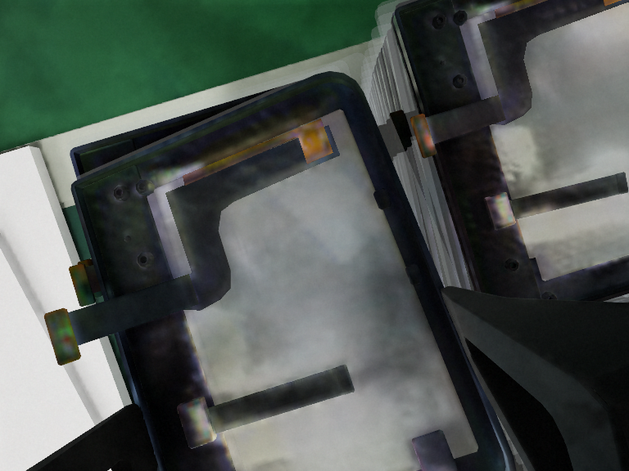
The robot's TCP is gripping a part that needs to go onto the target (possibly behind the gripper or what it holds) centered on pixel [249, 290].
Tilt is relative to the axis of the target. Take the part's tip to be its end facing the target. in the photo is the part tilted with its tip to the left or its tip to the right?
right
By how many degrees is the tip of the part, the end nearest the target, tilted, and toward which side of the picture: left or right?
6.7° to the right
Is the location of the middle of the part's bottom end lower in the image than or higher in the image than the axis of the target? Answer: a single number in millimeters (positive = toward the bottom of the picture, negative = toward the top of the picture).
5.5
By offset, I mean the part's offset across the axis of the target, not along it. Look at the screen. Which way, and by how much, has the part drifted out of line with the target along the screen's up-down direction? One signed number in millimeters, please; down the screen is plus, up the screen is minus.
+5.5 mm
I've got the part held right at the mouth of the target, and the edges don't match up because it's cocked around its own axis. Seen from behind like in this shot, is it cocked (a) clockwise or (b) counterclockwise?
b
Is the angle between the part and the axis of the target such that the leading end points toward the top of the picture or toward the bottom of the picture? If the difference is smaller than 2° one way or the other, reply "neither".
down
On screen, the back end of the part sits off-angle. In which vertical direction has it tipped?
Up
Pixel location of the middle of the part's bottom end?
(281, 320)
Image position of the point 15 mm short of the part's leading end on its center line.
(267, 325)
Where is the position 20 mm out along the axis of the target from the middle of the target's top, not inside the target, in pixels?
(235, 302)
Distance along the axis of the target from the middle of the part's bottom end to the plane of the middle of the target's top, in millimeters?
Can't tell exactly when looking along the axis: about 5 to 21 mm. A side view would settle it.
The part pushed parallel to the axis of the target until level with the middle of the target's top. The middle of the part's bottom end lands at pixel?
(287, 307)
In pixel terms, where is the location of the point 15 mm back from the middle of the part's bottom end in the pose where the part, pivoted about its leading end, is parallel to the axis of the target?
(273, 334)
